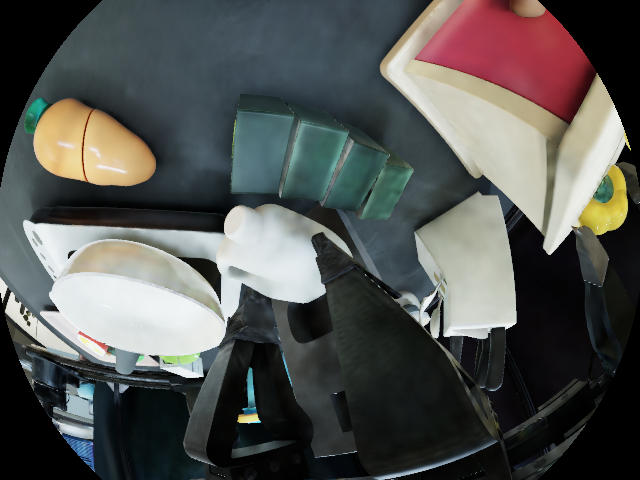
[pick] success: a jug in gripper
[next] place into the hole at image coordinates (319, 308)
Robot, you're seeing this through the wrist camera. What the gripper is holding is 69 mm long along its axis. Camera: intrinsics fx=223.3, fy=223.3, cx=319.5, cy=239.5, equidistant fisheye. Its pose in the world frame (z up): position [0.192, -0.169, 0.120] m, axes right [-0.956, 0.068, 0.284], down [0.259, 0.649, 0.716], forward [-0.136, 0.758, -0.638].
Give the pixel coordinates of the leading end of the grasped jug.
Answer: (319, 270)
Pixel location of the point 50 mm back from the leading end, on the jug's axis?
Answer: (258, 246)
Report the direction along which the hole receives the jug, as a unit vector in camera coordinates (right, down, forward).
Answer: [0.55, 0.42, 0.72]
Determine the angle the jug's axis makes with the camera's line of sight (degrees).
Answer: 31 degrees
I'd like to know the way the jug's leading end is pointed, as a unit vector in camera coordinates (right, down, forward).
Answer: [0.48, 0.29, 0.83]
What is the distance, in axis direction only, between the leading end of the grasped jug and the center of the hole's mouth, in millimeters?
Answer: 3 mm
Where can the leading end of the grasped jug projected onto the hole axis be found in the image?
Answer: (315, 307)
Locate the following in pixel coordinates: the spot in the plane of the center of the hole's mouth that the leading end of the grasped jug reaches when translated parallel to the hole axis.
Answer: (323, 272)
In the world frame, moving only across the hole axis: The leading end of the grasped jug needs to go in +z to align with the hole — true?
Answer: yes
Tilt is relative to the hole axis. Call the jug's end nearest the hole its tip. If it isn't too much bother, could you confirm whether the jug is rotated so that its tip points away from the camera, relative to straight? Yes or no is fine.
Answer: Yes
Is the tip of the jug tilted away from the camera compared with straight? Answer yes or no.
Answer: yes
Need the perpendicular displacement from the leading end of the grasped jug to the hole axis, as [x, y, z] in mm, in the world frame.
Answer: [8.4, 5.1, 19.1]
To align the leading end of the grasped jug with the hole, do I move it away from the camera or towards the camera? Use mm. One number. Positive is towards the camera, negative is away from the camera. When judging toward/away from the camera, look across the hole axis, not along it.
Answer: 8
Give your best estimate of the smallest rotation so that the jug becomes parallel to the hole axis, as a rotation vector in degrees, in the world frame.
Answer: [9, 5, 1]
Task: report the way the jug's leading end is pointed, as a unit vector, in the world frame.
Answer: [-0.49, 0.85, -0.18]
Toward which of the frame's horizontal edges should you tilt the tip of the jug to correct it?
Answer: Toward the bottom edge
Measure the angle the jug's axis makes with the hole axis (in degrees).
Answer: 10 degrees
